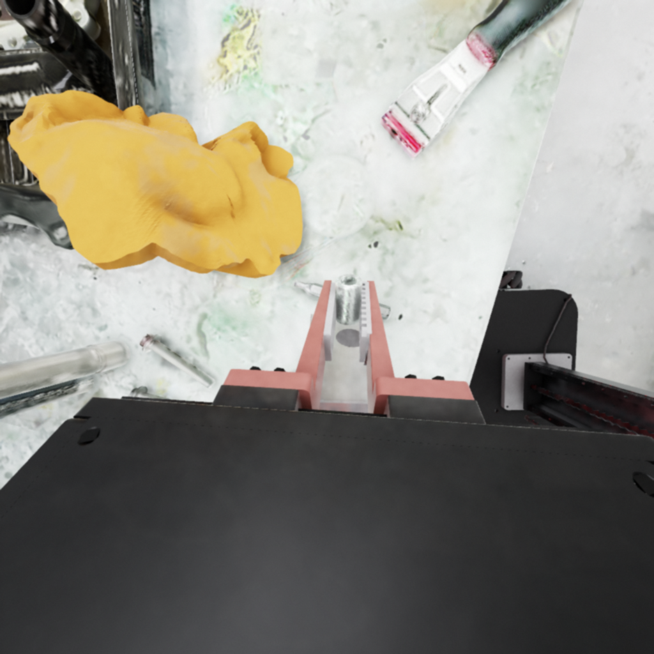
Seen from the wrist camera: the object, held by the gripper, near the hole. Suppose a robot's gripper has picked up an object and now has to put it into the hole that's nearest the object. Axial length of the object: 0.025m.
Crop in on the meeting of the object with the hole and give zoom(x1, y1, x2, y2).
zoom(290, 250, 410, 370)
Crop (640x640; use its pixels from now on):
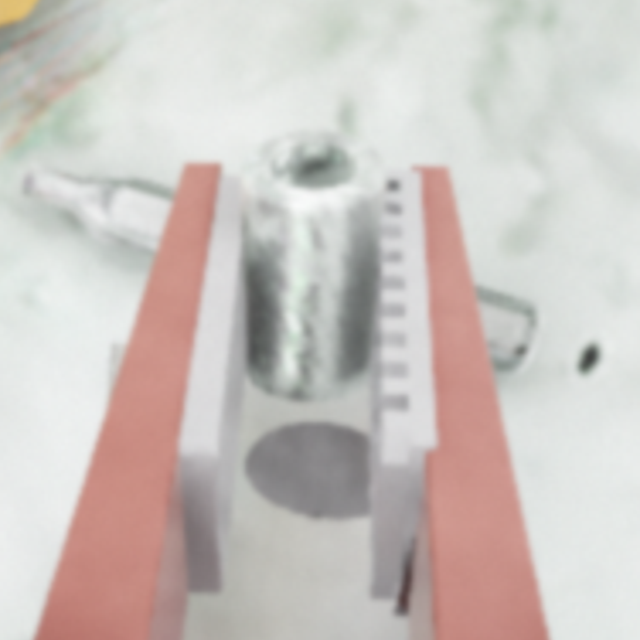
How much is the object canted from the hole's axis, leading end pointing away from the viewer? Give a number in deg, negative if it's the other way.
+8
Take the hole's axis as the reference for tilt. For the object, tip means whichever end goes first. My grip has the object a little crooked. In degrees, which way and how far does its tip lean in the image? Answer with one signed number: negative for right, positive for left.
-5°
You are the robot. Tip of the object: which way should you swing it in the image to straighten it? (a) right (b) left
b
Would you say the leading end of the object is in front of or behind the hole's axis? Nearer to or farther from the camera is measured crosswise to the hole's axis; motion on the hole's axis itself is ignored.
in front
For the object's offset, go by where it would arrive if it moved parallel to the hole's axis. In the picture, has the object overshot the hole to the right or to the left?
It has overshot to the left.
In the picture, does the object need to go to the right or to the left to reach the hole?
It needs to go to the right.
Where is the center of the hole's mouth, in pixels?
(324, 471)
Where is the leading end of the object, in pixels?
(309, 365)
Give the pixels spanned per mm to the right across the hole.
8.7
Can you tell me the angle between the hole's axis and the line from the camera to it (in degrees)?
51 degrees
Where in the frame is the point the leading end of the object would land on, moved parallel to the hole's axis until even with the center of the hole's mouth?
(292, 482)
